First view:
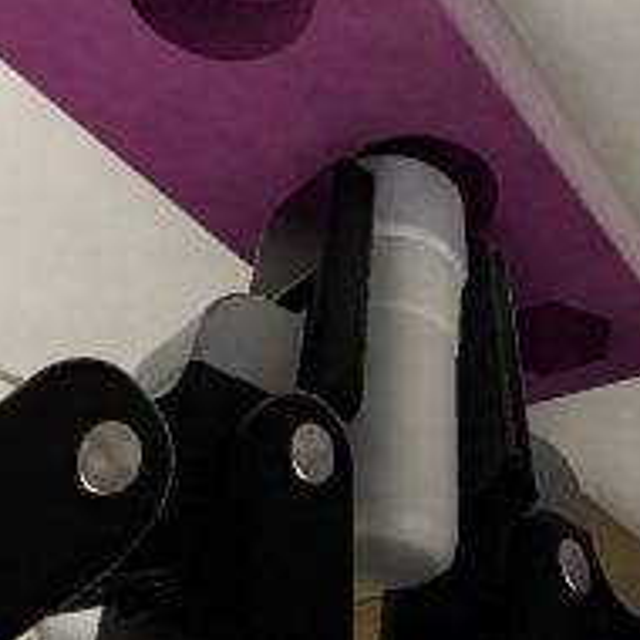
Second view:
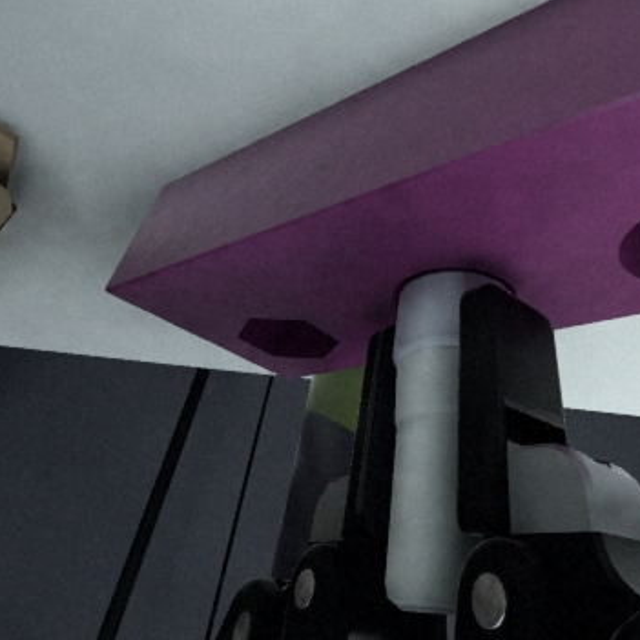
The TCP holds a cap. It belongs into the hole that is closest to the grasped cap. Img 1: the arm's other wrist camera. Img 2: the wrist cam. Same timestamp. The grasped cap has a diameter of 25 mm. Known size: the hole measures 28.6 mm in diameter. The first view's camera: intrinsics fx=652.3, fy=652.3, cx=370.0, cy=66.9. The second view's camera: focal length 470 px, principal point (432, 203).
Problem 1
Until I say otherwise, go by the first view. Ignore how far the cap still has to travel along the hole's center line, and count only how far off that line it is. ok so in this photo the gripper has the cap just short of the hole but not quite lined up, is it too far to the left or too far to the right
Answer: too far to the left

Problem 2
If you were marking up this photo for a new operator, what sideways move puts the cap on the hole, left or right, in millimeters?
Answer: Right, 5 mm
